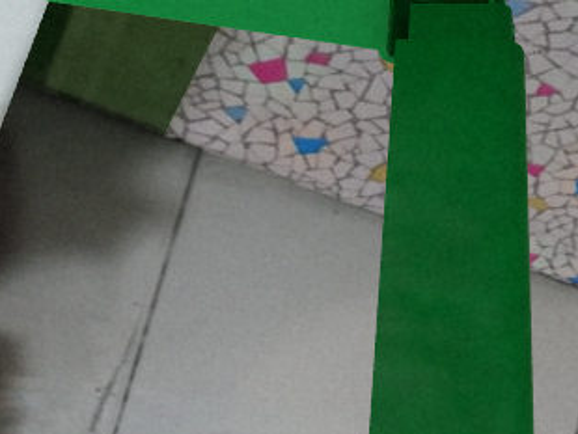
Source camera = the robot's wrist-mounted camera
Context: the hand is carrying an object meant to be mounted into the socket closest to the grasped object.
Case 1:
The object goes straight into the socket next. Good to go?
Not yet. Tilt the object's tail end 3 degrees left and 10 degrees farther from the camera, pivoting on its leading end. Twist it 8 degrees clockwise, as seen from its tail end. Shift the object 0.0039 m left. Then slide it straight in.
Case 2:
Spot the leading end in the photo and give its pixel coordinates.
[462, 45]
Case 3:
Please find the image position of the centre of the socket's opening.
[439, 28]
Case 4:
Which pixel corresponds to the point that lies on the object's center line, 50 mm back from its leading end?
[458, 278]
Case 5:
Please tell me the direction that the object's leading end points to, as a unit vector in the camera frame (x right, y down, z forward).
[-0.01, -0.81, 0.58]
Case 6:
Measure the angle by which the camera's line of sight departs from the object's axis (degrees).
37 degrees
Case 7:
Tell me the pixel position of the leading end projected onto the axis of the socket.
[437, 42]
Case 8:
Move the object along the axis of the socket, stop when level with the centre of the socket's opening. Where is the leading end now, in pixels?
[464, 31]
